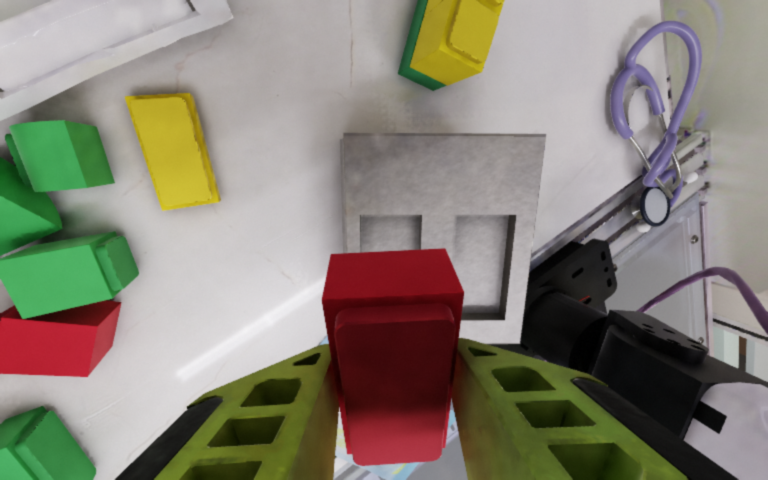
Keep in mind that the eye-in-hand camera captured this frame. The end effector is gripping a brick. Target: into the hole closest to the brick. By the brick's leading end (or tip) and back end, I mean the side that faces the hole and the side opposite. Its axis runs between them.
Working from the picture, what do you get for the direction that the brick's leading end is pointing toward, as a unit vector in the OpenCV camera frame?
[-0.05, -0.49, 0.87]
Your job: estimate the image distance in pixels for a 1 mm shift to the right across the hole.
1.6
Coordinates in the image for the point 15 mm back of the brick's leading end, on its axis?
(394,374)
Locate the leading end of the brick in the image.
(390,334)
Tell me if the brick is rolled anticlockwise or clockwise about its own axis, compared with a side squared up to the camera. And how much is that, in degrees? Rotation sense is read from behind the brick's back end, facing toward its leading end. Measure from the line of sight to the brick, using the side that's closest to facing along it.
2 degrees clockwise
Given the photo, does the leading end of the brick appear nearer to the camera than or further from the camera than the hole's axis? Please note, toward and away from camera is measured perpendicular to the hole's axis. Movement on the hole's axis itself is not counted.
nearer
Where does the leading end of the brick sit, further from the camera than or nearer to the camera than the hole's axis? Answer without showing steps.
nearer
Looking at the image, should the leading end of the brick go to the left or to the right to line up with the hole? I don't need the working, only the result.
right
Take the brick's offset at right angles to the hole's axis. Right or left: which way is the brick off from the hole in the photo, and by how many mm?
Left, 2.4 mm
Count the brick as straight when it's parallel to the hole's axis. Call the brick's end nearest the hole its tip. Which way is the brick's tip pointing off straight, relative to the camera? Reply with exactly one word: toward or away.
toward
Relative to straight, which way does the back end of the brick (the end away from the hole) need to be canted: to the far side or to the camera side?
Camera side
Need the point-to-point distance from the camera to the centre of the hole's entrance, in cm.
18.9 cm
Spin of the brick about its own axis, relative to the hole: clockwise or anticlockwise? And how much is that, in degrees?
2 degrees anticlockwise
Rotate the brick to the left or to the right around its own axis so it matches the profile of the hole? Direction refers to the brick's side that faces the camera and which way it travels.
right
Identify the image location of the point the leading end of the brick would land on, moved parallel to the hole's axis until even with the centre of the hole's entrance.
(385,255)
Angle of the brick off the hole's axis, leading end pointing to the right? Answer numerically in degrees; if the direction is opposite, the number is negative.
0
